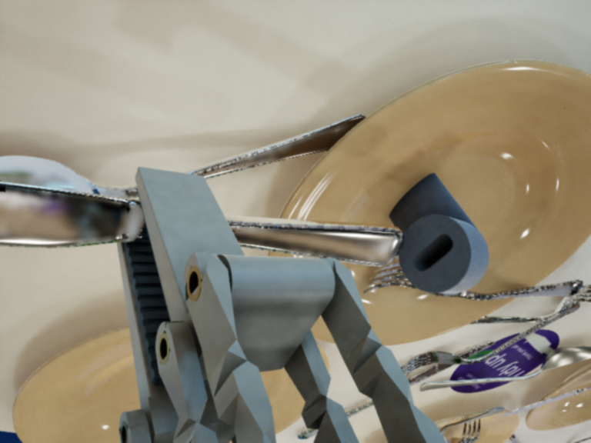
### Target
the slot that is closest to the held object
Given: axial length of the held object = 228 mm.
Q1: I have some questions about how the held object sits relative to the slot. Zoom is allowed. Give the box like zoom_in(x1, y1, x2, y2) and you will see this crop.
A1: zoom_in(250, 150, 490, 390)
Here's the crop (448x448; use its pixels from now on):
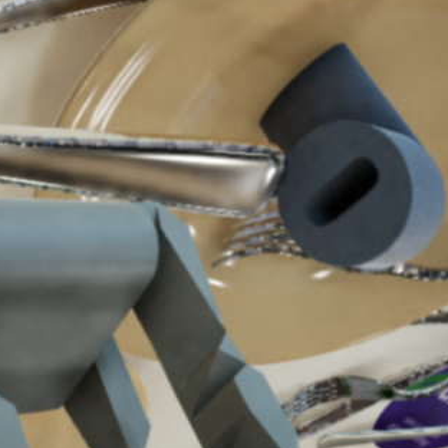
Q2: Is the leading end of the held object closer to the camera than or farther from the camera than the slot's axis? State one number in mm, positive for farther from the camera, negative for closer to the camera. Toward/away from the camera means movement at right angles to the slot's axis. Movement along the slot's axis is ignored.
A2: +1.7
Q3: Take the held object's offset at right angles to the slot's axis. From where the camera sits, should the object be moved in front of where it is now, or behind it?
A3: in front
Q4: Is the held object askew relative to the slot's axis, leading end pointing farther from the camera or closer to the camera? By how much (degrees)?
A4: closer, 12°
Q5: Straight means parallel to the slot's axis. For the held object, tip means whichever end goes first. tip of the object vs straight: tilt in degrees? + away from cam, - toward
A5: -12°
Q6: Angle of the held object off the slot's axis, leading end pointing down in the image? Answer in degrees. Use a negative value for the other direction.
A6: -2
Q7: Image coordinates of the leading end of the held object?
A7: (278, 182)
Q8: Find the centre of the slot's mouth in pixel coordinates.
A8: (340, 192)
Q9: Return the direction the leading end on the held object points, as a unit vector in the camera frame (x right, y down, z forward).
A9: [0.82, 0.11, 0.56]
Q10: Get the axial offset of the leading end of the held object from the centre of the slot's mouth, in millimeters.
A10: 28.1 mm
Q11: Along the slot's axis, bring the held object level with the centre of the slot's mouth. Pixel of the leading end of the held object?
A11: (334, 191)
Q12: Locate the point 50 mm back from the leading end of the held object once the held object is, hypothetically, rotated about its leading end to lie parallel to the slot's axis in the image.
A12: (141, 162)
